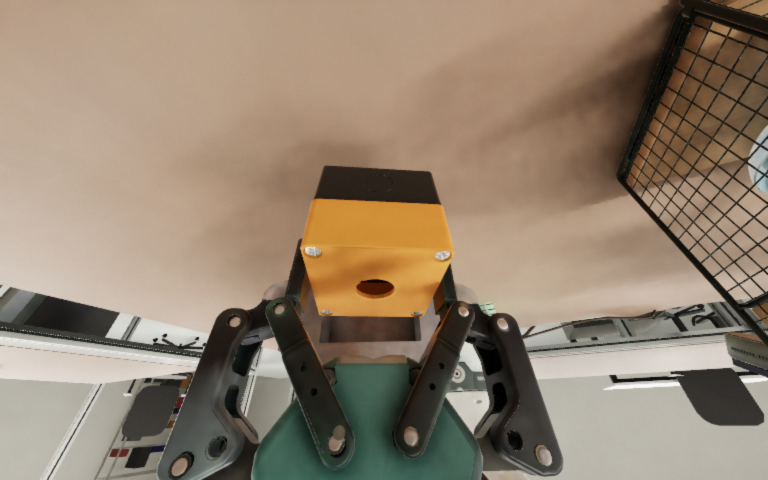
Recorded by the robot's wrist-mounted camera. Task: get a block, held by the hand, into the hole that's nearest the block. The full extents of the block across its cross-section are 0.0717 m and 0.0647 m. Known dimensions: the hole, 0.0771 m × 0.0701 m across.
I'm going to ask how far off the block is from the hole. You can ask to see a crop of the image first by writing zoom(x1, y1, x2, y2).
zoom(270, 130, 530, 390)
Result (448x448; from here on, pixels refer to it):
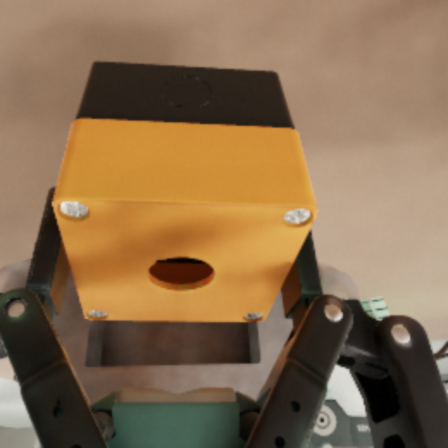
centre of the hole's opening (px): [174, 288]
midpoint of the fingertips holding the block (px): [182, 189]
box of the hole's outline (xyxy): [84, 224, 261, 367]
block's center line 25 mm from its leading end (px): [179, 219]
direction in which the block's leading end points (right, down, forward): [-0.08, 0.65, 0.76]
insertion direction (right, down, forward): [-0.01, 0.58, 0.81]
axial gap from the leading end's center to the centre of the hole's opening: 24 mm
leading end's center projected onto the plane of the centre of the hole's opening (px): [178, 275]
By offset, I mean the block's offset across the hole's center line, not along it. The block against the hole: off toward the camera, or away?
away
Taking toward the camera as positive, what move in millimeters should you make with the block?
6 mm
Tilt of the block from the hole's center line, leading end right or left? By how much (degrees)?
5° left
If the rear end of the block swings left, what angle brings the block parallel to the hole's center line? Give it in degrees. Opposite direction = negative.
5
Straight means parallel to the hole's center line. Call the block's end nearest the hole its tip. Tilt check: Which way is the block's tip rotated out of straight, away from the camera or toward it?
The tip is rotated 5° toward the camera.
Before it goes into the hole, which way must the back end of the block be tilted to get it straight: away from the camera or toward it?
The back end must be tilted 5° toward the camera.
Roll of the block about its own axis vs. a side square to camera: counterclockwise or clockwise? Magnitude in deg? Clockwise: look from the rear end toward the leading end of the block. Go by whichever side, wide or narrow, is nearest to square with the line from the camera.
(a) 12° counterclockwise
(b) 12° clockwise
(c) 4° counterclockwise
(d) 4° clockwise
c
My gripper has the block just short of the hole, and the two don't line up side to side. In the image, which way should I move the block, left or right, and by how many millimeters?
Left, 3 mm
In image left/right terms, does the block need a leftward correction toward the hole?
Yes
